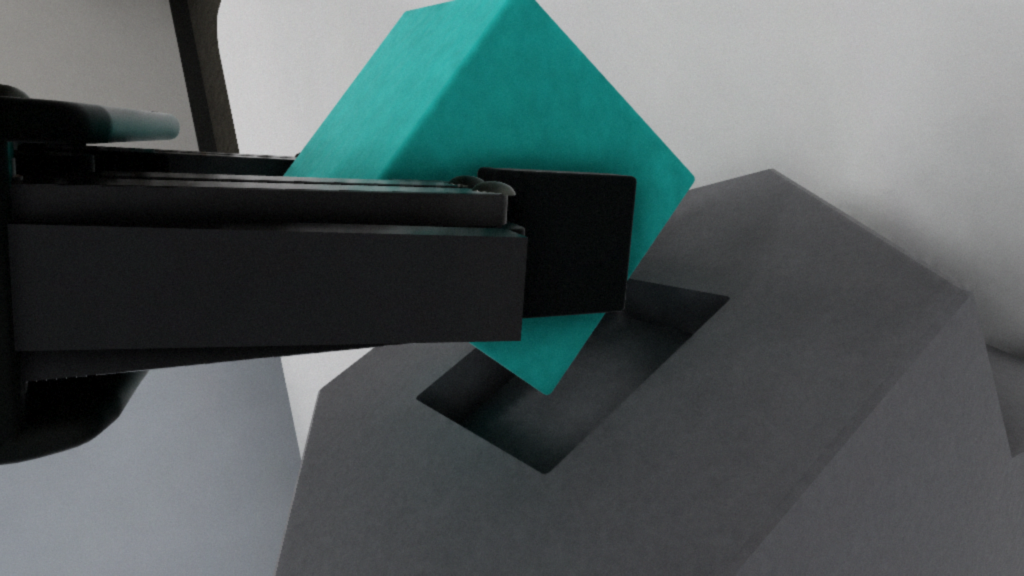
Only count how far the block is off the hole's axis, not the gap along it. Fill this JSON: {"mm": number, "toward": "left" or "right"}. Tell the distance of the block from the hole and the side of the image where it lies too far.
{"mm": 6.2, "toward": "right"}
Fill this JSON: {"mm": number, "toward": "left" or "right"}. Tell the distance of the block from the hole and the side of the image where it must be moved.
{"mm": 6.2, "toward": "left"}
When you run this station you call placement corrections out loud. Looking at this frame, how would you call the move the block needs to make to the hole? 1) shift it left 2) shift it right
1
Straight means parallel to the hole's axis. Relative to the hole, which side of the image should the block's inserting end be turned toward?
Left
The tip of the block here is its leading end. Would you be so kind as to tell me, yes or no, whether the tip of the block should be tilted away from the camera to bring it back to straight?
No
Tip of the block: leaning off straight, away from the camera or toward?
Away
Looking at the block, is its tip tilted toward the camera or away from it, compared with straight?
away
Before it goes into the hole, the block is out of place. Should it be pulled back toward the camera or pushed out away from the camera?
Pulled back
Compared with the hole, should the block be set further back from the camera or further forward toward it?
Further forward
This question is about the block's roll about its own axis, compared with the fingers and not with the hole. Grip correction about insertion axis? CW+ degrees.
-2°
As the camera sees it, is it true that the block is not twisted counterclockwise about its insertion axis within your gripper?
Yes
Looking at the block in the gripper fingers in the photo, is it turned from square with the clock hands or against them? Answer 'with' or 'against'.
with
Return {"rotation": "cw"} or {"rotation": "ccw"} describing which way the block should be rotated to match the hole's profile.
{"rotation": "ccw"}
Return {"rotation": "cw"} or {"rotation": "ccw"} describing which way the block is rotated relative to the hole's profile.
{"rotation": "cw"}
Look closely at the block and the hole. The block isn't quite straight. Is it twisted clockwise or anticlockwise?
clockwise
